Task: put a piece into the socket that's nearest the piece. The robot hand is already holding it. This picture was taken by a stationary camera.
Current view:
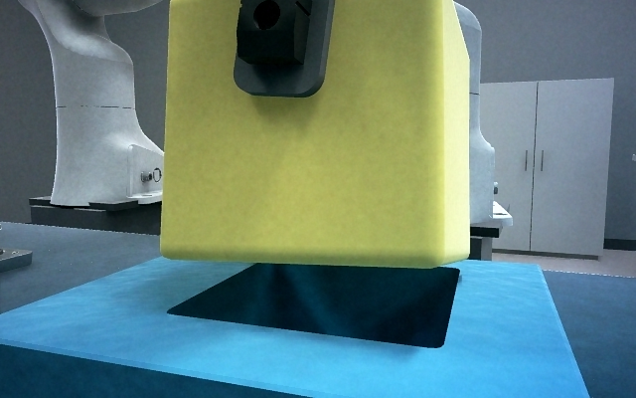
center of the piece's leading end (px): (334, 260)
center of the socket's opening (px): (333, 287)
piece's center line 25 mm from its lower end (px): (335, 175)
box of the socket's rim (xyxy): [161, 253, 461, 349]
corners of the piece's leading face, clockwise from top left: (157, 259), (278, 255), (470, 260), (440, 269)
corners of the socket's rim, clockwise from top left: (161, 313), (273, 253), (461, 267), (442, 349)
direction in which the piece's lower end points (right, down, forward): [-0.02, 1.00, -0.09]
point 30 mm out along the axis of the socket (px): (333, 189)
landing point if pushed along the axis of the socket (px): (334, 293)
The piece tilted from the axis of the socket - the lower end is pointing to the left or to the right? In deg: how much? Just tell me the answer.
0.9° left
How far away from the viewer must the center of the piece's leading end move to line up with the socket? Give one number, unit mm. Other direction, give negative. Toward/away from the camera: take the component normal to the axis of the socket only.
+5.9
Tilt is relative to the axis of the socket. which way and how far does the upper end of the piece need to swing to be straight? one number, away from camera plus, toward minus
-12.0°
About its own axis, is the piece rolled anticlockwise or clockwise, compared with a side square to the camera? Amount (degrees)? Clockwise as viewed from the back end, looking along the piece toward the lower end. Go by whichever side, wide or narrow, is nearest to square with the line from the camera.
19.4° clockwise
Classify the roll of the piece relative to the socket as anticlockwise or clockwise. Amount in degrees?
2.6° clockwise
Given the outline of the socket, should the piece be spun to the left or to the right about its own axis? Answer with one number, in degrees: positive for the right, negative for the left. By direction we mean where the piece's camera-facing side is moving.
+2.6
